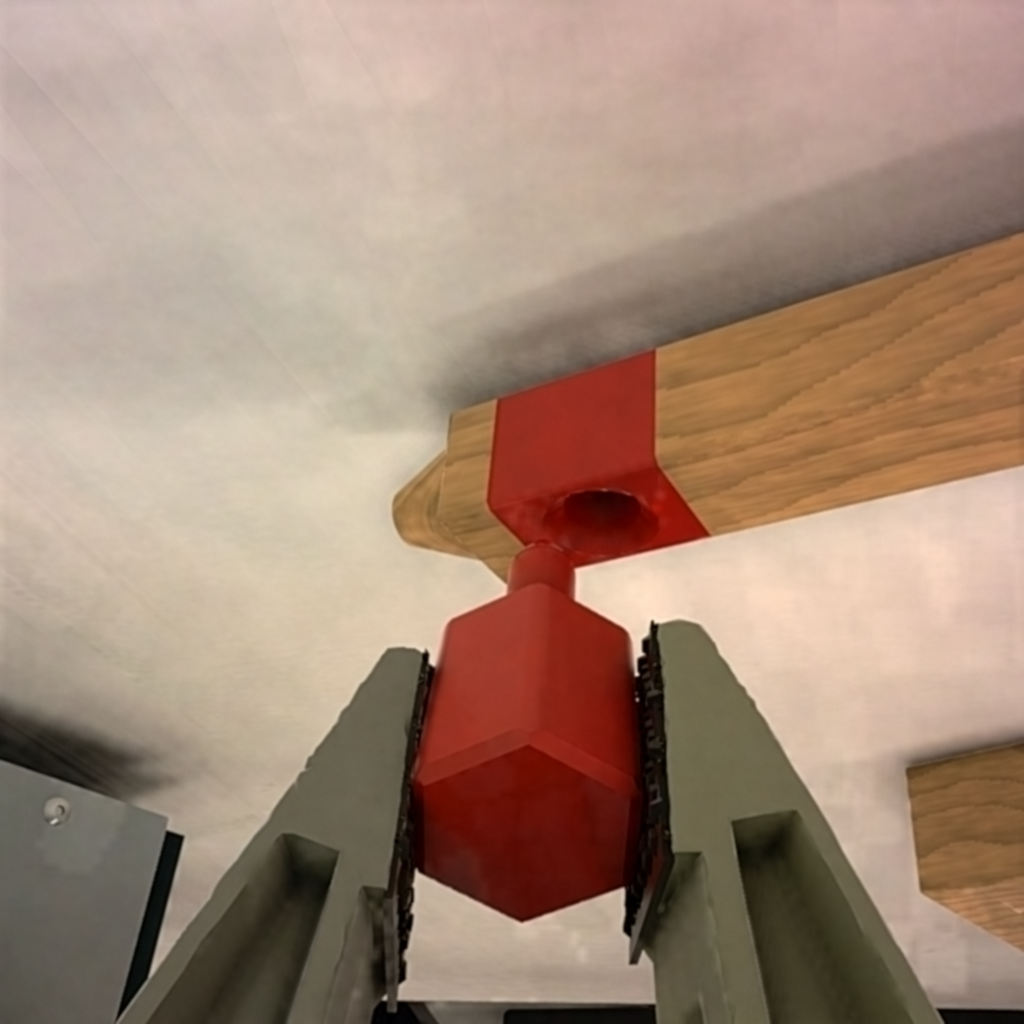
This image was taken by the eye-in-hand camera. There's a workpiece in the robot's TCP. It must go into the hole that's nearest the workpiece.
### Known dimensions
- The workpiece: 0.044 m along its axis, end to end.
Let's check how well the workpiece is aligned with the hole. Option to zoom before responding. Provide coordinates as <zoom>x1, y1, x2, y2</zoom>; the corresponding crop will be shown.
<zoom>270, 460, 770, 960</zoom>
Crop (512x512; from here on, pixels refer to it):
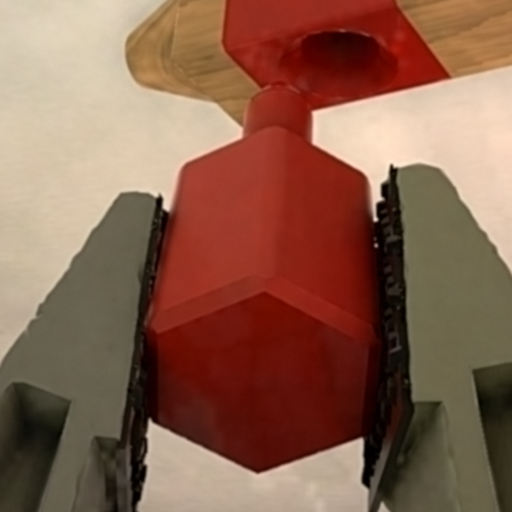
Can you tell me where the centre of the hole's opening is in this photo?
[339, 65]
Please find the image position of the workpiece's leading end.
[280, 93]
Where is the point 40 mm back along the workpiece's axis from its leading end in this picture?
[263, 349]
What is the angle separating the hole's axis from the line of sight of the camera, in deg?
56 degrees
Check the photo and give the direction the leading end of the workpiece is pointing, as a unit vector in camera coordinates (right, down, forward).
[0.06, -0.45, 0.89]
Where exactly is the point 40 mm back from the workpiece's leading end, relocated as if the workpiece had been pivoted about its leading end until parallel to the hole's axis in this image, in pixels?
[253, 483]
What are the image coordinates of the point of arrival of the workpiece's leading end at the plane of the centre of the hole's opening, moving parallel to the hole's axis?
[282, 65]
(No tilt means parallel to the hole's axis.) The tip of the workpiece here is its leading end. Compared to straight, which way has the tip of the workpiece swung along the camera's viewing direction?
Away from the camera
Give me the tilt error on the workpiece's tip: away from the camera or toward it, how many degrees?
Away from the camera, 29°
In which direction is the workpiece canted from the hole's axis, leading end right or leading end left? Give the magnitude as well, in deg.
left, 1 degree
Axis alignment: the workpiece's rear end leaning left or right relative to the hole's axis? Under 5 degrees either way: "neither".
neither
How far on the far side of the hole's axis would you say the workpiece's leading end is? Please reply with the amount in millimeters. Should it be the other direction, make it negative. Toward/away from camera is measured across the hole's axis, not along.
0.5
